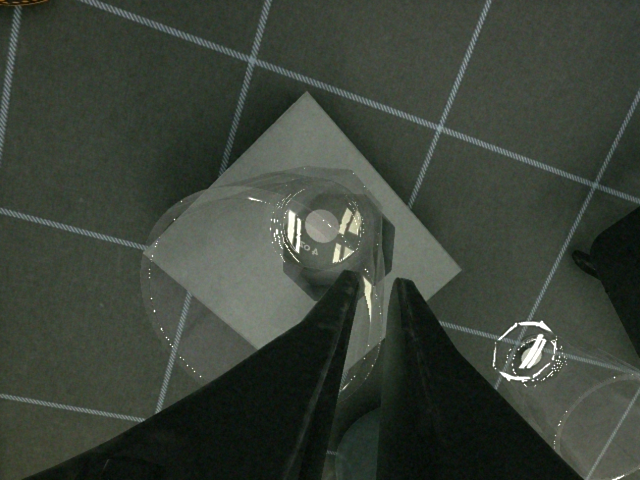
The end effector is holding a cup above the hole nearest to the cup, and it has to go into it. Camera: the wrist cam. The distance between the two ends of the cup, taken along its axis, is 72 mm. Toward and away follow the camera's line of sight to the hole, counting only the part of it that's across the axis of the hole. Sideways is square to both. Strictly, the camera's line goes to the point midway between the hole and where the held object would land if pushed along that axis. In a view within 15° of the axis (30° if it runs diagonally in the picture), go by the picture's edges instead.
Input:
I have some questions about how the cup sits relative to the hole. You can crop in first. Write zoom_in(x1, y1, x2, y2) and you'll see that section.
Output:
zoom_in(220, 40, 550, 370)
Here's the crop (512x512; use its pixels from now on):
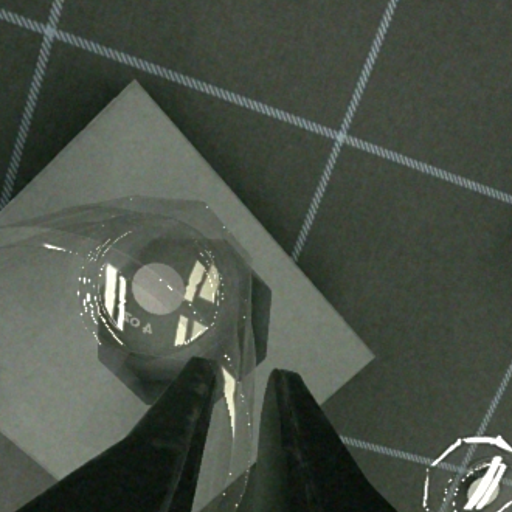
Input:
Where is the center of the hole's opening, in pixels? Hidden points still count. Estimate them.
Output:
(185, 324)
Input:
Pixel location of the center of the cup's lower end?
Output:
(165, 281)
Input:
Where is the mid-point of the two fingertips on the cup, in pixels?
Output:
(248, 354)
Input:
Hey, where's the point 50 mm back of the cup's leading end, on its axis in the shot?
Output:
(98, 364)
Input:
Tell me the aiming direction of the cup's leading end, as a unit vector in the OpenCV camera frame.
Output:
[0.27, -0.36, 0.89]
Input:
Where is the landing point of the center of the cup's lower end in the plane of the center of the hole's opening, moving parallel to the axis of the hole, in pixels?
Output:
(157, 268)
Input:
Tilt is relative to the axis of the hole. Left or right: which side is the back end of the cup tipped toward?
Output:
Left
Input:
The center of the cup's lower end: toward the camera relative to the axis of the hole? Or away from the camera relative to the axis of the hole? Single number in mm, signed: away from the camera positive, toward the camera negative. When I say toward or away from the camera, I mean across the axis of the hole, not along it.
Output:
-19
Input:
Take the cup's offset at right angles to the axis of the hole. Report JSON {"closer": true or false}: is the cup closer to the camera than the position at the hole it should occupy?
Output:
{"closer": true}
